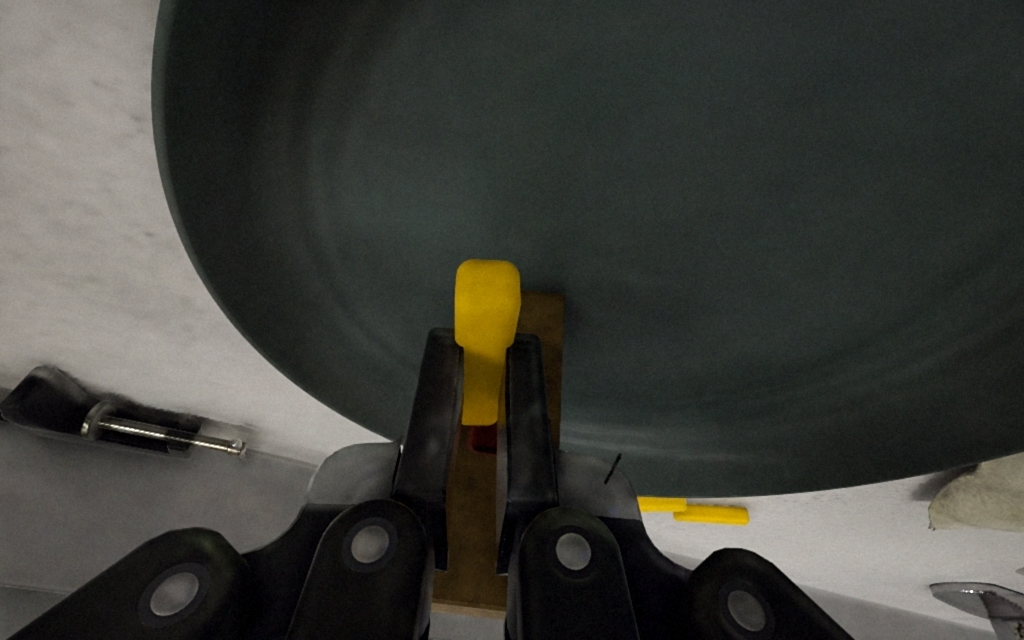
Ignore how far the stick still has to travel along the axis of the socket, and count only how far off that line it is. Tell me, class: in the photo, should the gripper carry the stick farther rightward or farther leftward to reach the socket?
It should carry it farther rightward.
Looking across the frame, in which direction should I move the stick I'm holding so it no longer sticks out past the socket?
To the right.
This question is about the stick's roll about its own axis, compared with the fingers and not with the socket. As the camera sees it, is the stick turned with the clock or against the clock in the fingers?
against
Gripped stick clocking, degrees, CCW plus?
+3°
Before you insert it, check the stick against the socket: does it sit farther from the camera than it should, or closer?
Farther
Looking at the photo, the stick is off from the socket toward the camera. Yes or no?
No
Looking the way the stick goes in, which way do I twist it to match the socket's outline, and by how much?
Clockwise, 7°
